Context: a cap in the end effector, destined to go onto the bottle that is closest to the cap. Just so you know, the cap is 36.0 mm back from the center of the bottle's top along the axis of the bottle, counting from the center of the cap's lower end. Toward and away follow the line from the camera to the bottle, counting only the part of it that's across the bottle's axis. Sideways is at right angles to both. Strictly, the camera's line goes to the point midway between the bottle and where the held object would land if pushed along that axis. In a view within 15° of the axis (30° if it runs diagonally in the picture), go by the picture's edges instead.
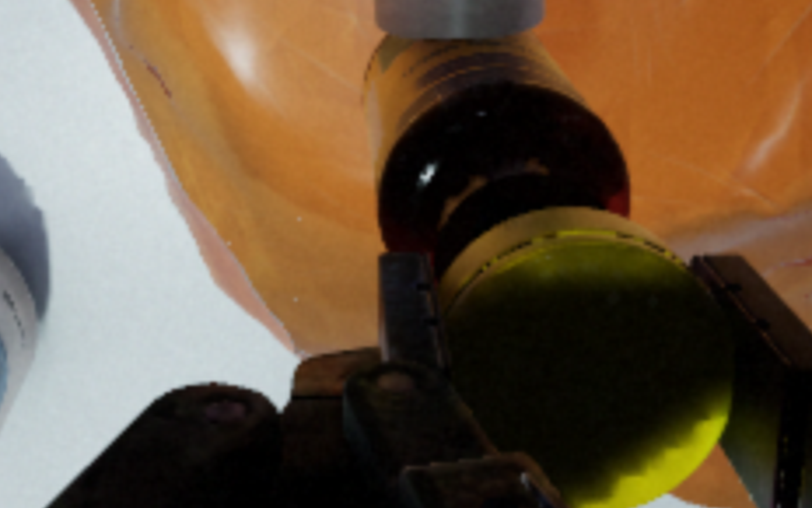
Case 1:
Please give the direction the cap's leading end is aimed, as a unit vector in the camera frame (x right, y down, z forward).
[0.00, -0.24, 0.97]
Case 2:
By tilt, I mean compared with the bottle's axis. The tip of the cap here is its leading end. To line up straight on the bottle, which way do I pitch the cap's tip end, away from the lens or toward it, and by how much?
Toward the lens, 3.5°
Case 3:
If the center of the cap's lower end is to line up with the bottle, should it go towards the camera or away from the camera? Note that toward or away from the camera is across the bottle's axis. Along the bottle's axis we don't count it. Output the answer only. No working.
Away
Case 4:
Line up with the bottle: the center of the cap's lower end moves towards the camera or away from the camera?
Away
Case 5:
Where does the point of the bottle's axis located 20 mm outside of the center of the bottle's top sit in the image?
(548, 314)
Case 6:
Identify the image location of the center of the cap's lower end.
(563, 339)
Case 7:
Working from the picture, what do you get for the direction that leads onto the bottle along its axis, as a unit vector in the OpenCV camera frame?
[0.00, -0.30, 0.95]
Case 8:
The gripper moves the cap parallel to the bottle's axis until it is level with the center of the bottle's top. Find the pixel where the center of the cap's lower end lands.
(520, 235)
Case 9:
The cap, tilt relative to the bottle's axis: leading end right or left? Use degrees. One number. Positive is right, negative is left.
-1.5
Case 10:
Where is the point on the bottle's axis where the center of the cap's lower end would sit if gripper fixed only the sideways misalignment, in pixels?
(569, 367)
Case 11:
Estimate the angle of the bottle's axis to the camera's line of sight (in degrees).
27.2
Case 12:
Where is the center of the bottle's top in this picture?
(526, 259)
